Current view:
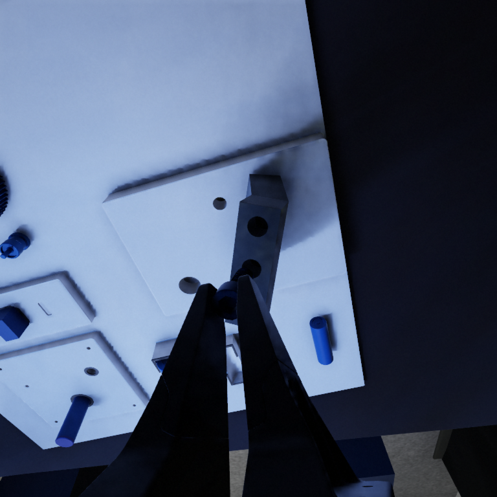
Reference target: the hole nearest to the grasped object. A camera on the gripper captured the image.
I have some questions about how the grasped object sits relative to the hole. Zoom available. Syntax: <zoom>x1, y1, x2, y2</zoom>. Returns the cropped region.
<zoom>190, 220, 290, 320</zoom>
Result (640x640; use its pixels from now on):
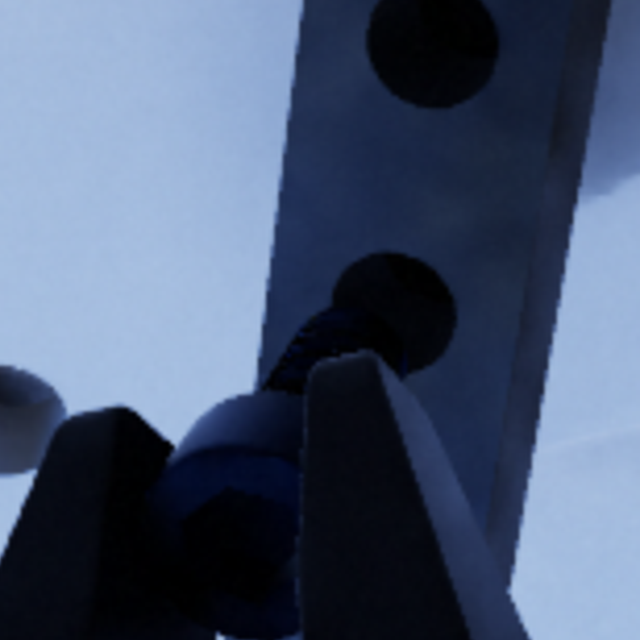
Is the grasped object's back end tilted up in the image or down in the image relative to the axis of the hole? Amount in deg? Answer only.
Down, 1°
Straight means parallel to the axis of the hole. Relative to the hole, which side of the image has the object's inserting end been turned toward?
Left
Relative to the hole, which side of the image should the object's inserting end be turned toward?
Right
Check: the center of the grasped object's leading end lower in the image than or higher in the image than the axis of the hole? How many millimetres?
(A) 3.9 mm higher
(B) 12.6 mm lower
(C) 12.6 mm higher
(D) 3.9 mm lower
A
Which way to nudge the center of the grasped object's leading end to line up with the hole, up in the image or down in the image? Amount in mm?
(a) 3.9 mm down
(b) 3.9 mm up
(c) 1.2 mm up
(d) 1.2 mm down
a
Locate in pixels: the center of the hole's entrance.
(392, 313)
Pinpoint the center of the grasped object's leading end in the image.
(350, 358)
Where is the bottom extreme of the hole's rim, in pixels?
(392, 374)
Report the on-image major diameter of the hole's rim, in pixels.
130 px
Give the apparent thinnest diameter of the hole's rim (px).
117 px
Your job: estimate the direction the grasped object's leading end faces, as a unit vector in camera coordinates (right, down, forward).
[0.20, -0.30, 0.93]
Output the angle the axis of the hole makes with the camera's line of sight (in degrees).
24°
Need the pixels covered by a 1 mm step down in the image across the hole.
12.0
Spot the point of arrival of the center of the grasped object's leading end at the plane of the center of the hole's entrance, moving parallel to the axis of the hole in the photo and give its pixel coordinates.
(414, 267)
